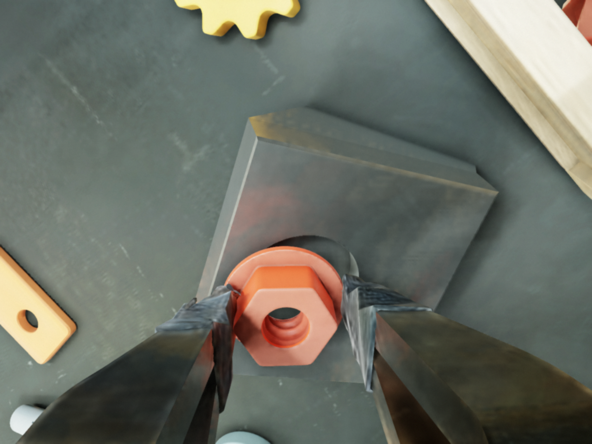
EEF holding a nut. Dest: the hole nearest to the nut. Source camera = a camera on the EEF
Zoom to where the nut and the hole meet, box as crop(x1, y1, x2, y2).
crop(100, 100, 440, 440)
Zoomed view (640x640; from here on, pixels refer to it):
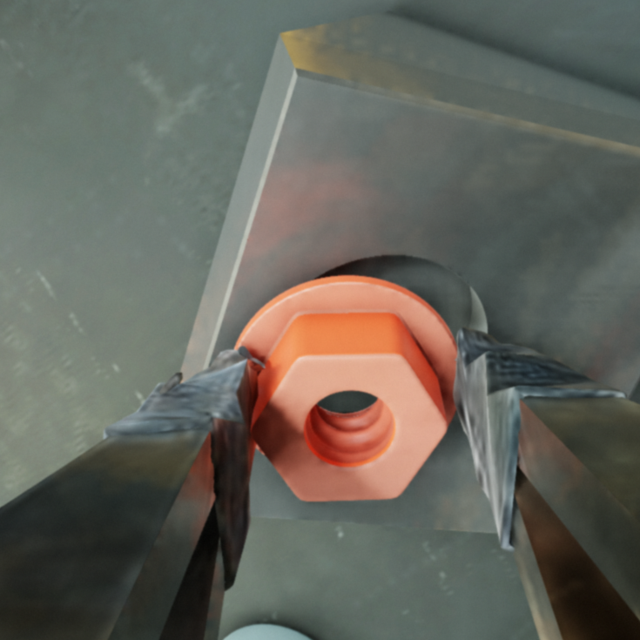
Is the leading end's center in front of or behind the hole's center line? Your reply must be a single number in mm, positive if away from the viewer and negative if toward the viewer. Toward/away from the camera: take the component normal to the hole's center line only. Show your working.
Leading end at (345, 376), hole at (376, 354)
Gap along the axis ≈ 10.4 mm
Pushed straight in, it lands at (332, 335)
Its miss has a component of 33.0 px toward the viewer
Scale that way ≈ 4.9 px/mm
Offset = 33.0 / 4.9 = 6.7 mm
Answer: -6.7
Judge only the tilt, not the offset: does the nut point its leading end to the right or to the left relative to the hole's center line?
right
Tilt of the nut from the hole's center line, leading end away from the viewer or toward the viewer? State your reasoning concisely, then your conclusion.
If it were straight, the nut would be seen about 41° from end-on
It's seen about 32° from end-on
Its back end leans 41 - 32 = 9° toward the viewer, so its leading end points away from the viewer
Answer: away
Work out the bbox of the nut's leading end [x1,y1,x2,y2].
[230, 273, 460, 470]
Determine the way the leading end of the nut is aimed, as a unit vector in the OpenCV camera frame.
[-0.06, -0.41, 0.91]
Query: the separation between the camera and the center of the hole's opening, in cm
16.5 cm
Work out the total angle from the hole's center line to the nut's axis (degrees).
12
